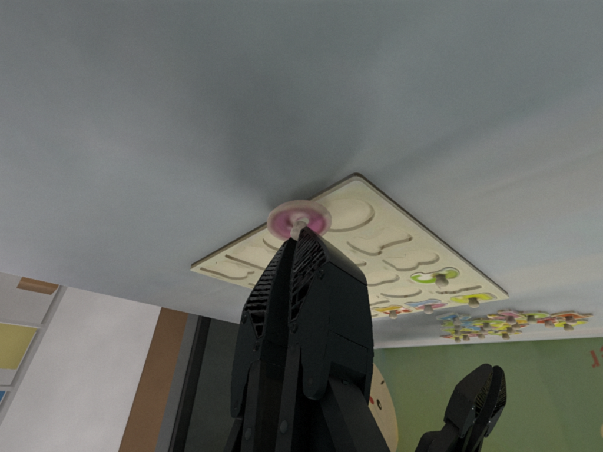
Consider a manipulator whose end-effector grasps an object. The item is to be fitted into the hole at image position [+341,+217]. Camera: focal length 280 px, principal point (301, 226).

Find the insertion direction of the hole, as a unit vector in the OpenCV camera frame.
[0.05, -0.86, 0.50]

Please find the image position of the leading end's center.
(298, 221)

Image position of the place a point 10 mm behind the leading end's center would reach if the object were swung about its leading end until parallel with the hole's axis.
(297, 234)

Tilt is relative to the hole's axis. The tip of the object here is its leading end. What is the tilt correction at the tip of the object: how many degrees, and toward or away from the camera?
7° toward the camera

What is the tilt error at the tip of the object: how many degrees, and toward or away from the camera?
7° away from the camera

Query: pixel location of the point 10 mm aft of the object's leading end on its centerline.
(297, 233)

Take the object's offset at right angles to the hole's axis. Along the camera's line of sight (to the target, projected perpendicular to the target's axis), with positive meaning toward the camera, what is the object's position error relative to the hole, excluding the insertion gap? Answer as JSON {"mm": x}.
{"mm": 6.3}

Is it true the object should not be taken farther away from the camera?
No

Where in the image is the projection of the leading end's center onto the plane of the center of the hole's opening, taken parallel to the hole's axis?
(298, 211)

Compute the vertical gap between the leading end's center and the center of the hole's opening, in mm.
7.8

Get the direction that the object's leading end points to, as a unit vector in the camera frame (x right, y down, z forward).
[0.06, -0.80, 0.60]
